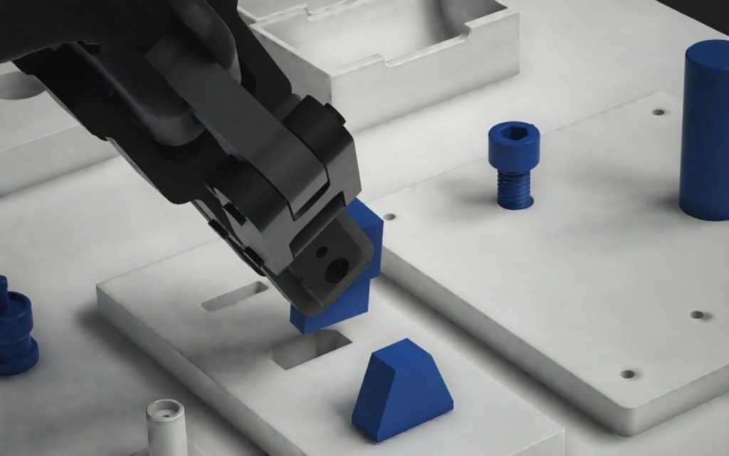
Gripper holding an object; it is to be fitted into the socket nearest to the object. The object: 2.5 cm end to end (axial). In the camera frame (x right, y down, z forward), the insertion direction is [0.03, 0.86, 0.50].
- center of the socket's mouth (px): [306, 346]
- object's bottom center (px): [325, 312]
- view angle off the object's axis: 54°
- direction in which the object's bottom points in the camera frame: [-0.06, 0.83, 0.56]
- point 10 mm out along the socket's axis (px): [305, 309]
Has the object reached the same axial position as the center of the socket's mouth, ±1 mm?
no
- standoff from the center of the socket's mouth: 7 mm
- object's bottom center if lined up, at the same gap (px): [305, 319]
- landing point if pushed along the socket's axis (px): [326, 339]
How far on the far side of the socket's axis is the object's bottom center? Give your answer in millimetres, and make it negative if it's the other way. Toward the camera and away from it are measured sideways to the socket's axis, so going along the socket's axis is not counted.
2
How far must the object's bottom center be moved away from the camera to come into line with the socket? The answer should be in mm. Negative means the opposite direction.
-2
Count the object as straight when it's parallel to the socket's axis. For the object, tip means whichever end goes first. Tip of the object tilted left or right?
Left
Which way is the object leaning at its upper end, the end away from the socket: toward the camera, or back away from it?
Toward the camera
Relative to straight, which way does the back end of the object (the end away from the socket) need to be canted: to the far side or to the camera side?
Far side
